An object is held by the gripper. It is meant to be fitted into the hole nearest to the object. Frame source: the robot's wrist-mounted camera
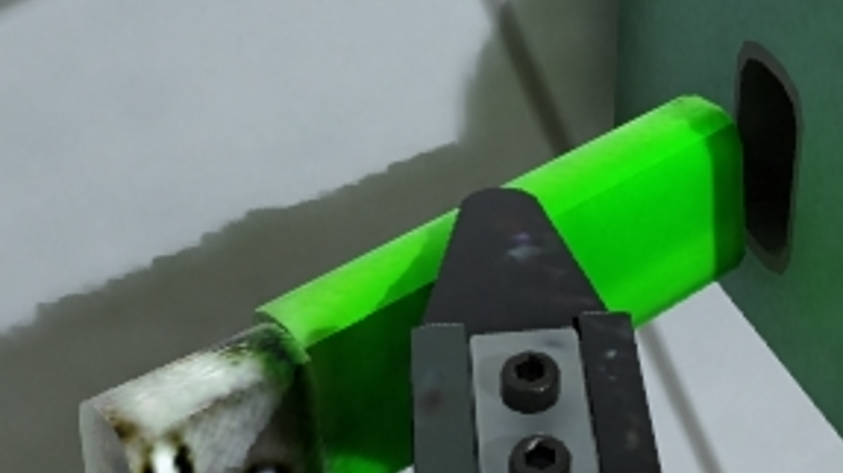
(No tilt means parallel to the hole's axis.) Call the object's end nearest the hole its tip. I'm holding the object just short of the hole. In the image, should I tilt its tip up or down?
Down
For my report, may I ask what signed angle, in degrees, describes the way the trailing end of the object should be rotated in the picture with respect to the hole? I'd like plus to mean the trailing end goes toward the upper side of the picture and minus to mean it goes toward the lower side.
+11.1°
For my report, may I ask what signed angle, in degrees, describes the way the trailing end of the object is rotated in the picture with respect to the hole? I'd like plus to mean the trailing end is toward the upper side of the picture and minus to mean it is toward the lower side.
-11.1°
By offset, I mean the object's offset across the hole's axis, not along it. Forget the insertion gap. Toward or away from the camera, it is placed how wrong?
Too far away from the camera
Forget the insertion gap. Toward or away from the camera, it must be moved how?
Toward the camera
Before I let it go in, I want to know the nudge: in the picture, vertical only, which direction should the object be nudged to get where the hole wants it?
Up
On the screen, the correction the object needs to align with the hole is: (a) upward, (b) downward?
(a) upward
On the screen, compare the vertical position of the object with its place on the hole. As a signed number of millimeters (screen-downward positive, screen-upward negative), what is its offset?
+1.3 mm
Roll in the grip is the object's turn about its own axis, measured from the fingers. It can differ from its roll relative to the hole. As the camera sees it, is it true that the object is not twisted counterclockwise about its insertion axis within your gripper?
No
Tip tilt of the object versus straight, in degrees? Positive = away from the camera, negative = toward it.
+12.6°
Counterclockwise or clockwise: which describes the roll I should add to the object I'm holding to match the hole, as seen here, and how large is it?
Clockwise, 6.5°.
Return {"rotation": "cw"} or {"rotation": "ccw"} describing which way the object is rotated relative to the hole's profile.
{"rotation": "ccw"}
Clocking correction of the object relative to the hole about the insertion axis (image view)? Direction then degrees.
CW 6.5 deg
